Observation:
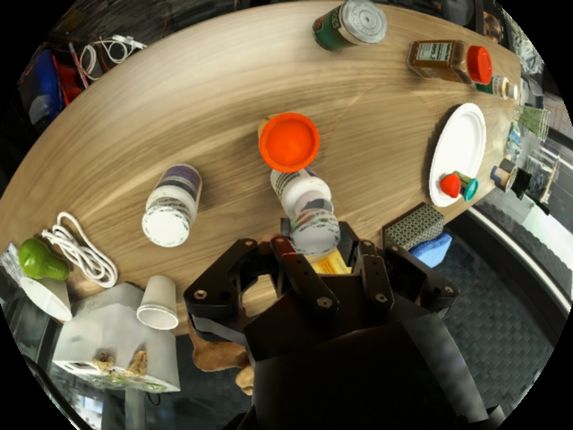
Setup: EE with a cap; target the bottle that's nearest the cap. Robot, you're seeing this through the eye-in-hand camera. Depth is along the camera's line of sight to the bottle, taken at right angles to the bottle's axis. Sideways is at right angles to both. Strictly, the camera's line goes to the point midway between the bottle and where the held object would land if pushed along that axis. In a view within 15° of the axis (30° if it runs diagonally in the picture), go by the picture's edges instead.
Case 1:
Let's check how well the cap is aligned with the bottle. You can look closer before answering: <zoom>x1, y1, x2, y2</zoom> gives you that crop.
<zoom>270, 170, 370, 270</zoom>
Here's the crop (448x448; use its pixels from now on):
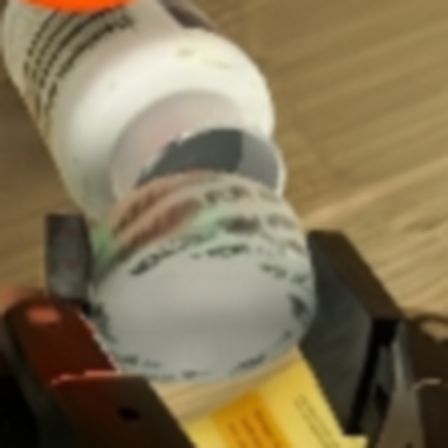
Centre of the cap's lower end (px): (195, 247)
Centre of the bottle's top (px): (209, 196)
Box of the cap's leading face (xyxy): [89, 167, 300, 317]
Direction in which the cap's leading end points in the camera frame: [0.00, -0.67, 0.74]
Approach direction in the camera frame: [-0.27, -0.54, 0.80]
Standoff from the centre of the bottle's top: 7.0 mm
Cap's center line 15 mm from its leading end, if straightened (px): (228, 299)
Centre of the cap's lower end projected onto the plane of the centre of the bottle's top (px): (181, 226)
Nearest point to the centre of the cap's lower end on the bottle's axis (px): (224, 217)
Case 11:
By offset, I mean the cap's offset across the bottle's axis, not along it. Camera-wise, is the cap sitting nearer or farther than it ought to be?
farther
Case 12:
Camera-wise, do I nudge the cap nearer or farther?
nearer
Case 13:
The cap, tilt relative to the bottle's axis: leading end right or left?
Right
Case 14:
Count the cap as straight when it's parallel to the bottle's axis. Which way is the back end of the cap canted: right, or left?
It's canted left.
